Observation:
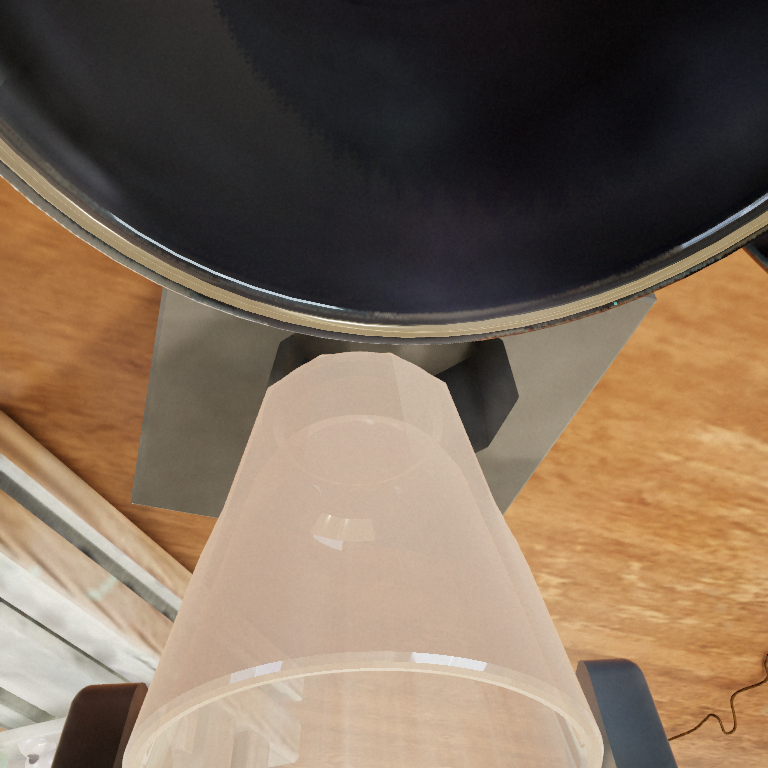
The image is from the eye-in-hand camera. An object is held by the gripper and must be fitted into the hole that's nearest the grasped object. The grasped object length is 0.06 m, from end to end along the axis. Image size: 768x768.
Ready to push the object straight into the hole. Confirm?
Not yet. Swing the object's tail end 4° away from the camera, pivoting on its leading end. Shift the object 6 mm right and 4 mm away from the camera. Then slide it straight in.
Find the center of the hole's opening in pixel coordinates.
(391, 398)
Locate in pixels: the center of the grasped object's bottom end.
(358, 427)
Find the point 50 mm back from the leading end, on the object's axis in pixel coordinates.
(364, 706)
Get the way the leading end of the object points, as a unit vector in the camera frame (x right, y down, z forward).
[-0.04, -0.64, 0.77]
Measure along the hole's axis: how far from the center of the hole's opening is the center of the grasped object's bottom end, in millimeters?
11 mm
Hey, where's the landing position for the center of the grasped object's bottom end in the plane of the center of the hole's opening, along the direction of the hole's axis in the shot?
(359, 382)
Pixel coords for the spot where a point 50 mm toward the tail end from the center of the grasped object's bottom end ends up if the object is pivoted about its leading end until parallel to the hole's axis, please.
(353, 719)
